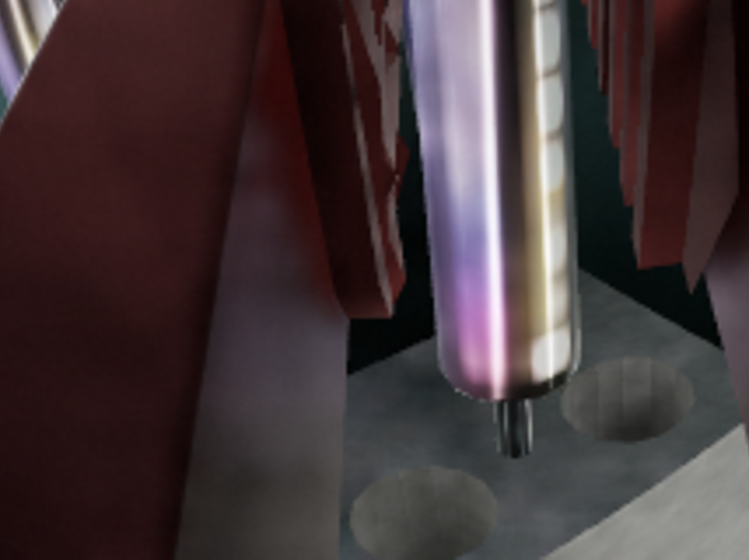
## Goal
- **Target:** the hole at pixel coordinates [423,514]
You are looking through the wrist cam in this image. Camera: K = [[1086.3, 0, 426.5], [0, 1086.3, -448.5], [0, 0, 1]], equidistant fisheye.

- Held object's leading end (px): [514, 450]
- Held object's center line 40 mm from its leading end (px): [488, 51]
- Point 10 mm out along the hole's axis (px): [412, 444]
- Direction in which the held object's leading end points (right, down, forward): [0.07, 0.99, -0.08]
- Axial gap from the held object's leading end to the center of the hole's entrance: 5.5 mm
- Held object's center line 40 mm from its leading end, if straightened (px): [480, 68]
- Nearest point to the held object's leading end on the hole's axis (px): [417, 477]
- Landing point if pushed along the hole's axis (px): [518, 487]
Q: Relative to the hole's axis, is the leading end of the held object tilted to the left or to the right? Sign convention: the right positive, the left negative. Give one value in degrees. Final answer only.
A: -1
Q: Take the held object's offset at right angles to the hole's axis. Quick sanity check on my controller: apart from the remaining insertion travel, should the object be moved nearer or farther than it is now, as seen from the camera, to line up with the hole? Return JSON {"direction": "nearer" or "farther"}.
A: {"direction": "nearer"}
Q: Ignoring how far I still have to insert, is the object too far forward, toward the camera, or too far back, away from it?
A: It's too far back.
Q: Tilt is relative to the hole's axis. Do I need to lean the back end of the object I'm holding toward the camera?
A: Yes.
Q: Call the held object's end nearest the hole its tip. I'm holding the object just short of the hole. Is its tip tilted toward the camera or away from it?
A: Toward the camera.
